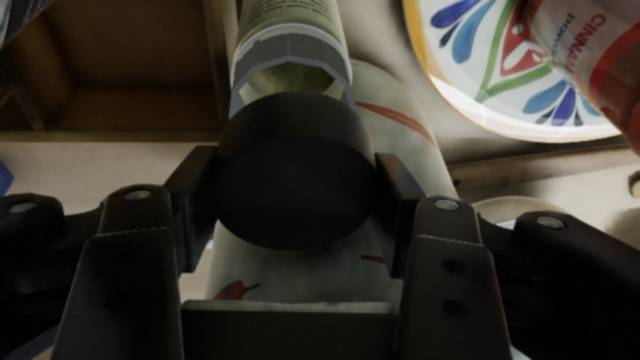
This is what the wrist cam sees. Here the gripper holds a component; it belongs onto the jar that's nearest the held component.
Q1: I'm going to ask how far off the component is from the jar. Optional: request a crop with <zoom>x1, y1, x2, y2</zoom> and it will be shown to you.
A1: <zoom>170, 0, 440, 270</zoom>
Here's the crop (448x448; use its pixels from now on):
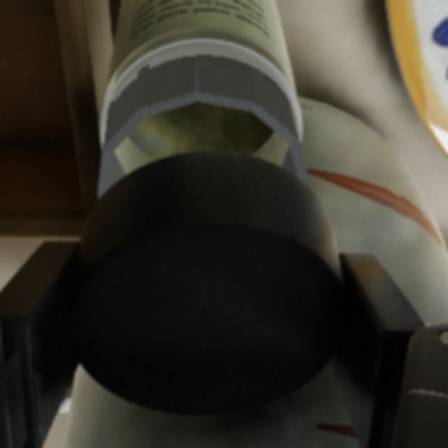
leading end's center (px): (208, 260)
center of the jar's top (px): (205, 190)
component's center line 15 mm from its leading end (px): (209, 315)
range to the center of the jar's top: 14.0 cm
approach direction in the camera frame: [-0.06, -0.70, 0.71]
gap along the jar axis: 16.9 mm
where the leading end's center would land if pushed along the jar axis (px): (206, 207)
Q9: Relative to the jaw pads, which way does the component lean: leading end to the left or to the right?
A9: left
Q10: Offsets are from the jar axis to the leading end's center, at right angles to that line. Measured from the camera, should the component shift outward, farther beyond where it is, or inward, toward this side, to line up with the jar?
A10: Inward
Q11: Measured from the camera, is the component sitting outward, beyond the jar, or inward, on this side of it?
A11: Outward
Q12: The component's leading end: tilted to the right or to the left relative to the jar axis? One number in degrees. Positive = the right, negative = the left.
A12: +0.3
